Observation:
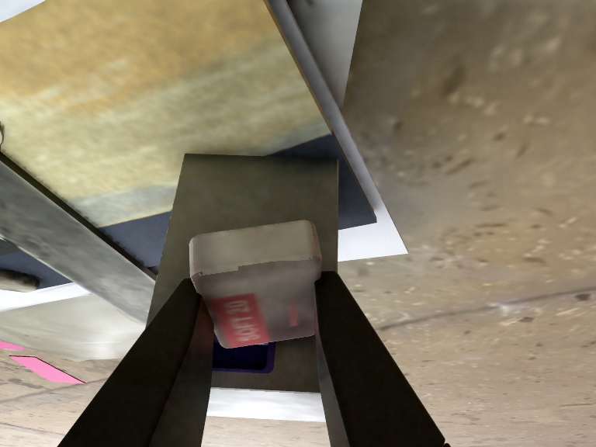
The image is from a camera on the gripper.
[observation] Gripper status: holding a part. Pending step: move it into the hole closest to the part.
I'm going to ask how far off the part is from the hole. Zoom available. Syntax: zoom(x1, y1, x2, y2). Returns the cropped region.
zoom(80, 87, 440, 447)
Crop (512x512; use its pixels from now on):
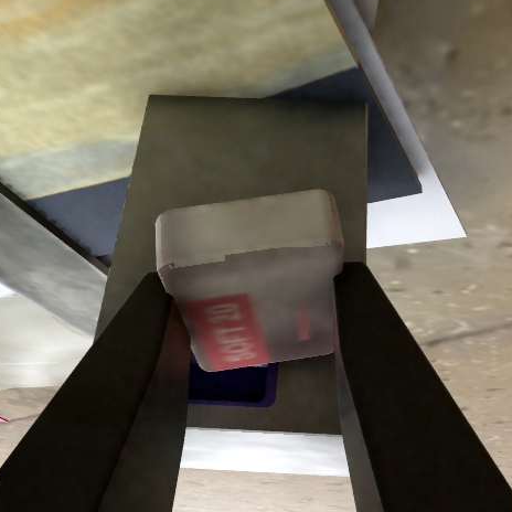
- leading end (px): (267, 339)
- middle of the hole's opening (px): (197, 370)
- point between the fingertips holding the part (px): (269, 278)
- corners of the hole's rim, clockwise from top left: (134, 339), (269, 346), (264, 402), (123, 395)
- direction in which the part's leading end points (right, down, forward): [0.02, 0.57, 0.82]
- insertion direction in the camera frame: [0.01, 0.53, 0.85]
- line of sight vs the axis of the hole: 20.3°
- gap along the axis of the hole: 7 mm
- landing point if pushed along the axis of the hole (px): (270, 355)

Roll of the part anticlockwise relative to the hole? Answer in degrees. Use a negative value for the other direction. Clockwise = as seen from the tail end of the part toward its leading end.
+11.6

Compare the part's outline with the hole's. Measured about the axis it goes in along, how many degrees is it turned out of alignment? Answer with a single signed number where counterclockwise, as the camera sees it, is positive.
+11.6 degrees

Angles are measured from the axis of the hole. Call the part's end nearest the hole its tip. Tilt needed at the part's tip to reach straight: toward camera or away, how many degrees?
Away, 2.8°

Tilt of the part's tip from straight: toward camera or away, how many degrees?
Toward, 2.8°

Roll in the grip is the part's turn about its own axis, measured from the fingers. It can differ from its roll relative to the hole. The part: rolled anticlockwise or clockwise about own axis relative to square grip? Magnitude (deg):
6.4° anticlockwise
